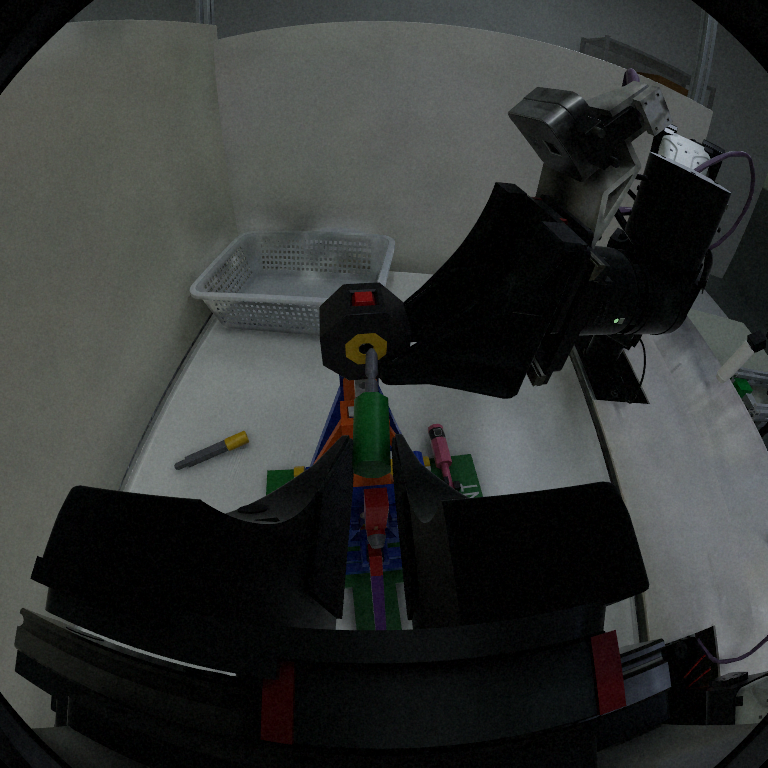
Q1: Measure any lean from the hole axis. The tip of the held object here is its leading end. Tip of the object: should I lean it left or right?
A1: Left.
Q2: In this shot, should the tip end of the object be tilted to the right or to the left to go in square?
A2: It should be tilted to the left.
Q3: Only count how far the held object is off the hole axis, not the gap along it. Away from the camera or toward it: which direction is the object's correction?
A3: Away from the camera.
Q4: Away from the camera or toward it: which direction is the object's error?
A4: Toward the camera.
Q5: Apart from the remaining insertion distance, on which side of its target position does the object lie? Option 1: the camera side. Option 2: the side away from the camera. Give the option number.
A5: 1
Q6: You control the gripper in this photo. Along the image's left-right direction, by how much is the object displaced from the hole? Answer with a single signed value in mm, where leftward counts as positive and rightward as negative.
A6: -3 mm
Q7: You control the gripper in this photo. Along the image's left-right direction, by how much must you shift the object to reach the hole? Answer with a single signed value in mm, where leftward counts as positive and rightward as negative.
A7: +3 mm
